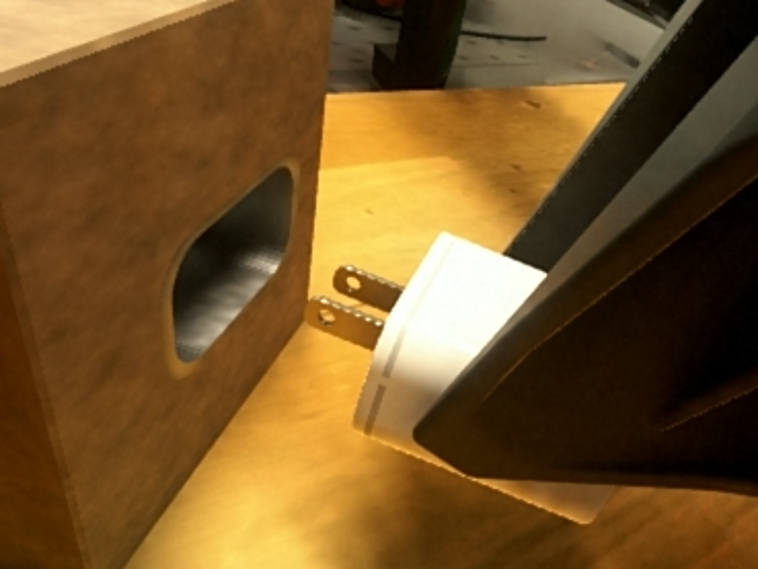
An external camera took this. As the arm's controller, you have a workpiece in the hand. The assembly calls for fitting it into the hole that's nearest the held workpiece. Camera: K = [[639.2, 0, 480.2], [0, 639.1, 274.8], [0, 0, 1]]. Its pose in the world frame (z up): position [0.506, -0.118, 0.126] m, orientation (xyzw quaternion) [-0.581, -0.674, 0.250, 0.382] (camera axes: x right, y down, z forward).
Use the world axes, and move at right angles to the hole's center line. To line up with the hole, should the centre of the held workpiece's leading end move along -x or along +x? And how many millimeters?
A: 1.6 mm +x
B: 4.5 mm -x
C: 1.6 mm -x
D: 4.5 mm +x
B

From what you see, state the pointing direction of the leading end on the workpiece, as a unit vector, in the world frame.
[-0.20, -0.98, 0.08]

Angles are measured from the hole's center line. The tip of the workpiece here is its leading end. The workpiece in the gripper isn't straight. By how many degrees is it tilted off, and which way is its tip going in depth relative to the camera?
2°, tip toward the camera

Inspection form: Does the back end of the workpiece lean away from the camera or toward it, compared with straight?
The back end leans 2° away from the camera.

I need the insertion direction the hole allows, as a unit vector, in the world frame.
[-0.19, -0.98, 0.00]

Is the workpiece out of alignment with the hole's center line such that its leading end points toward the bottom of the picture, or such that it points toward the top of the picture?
Up

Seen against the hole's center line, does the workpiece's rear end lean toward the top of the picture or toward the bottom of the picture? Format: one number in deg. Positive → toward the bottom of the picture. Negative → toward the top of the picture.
4

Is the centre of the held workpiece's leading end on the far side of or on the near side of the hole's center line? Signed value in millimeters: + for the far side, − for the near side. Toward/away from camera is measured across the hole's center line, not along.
-5.2

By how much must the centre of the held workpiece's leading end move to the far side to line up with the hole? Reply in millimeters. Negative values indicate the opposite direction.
5.2

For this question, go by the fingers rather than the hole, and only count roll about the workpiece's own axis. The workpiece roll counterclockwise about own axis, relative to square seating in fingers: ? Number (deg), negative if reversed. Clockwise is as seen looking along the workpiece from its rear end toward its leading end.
1

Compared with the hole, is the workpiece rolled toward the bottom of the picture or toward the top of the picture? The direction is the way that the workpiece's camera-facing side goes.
Up

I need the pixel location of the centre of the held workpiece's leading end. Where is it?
[321, 290]

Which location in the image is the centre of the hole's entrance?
[241, 258]

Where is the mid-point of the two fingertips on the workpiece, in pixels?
[473, 370]

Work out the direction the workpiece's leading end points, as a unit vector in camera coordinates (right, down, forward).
[-0.93, -0.37, 0.01]

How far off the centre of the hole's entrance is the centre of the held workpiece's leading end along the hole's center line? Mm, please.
18.5 mm

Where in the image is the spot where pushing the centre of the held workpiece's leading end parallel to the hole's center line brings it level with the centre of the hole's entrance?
[228, 260]
